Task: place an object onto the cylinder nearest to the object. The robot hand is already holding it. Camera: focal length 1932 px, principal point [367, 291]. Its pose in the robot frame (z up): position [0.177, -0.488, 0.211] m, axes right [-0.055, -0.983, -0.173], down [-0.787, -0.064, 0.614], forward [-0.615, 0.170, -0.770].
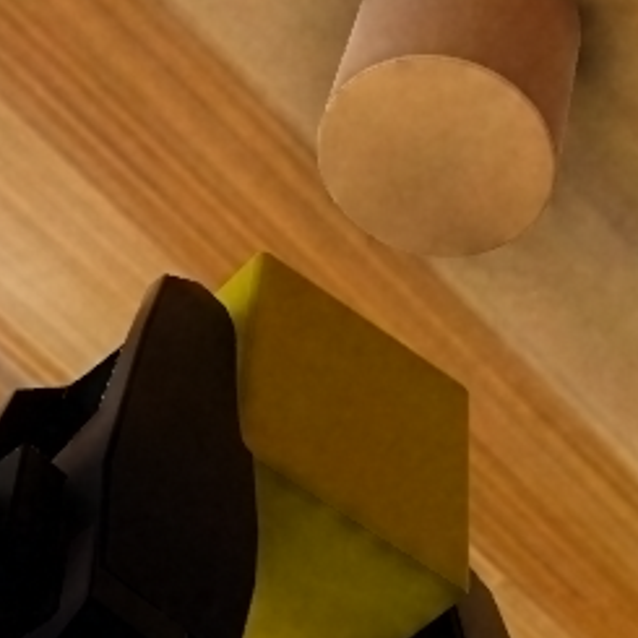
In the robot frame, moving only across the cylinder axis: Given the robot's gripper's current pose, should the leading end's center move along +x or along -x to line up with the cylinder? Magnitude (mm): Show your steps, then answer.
Move right ≈ 9.1 mm, along [-0.27, -0.96, 0.00]
Move to the far side ≈ -9.0 mm, along [-0.96, 0.27, 0.00]
x: 9.1 × -0.27 + -9.0 × -0.96 = 6.2 mm
Answer: 6.2 mm +x
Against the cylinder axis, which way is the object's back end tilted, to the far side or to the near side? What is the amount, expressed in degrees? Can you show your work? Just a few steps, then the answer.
If it were straight, the object would be seen about 43° from end-on
It's seen about 42° from end-on
Its back end leans 43 - 42 = 1° to the near side, so its leading end points to the far side
Answer: 1° to the near side
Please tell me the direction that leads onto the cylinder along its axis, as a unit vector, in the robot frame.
[0.00, 0.00, -1.00]
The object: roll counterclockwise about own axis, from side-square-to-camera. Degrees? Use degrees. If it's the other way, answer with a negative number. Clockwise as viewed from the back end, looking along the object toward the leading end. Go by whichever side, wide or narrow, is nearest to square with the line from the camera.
-34
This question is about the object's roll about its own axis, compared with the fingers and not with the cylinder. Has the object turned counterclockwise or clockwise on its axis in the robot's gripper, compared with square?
Counterclockwise
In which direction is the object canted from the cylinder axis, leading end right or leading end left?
Left
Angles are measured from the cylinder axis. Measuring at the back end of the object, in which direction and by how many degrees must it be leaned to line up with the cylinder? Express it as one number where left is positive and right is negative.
+7°
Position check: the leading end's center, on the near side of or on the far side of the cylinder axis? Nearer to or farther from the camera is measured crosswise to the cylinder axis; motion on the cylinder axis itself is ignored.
Far side
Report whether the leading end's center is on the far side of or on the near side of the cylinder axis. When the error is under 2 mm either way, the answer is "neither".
Far side
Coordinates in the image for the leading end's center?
[280, 397]
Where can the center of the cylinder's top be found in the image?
[435, 162]
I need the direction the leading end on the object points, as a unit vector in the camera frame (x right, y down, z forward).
[0.04, -0.62, 0.78]
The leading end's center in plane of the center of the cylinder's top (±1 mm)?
No
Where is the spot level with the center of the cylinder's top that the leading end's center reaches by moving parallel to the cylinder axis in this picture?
[342, 201]
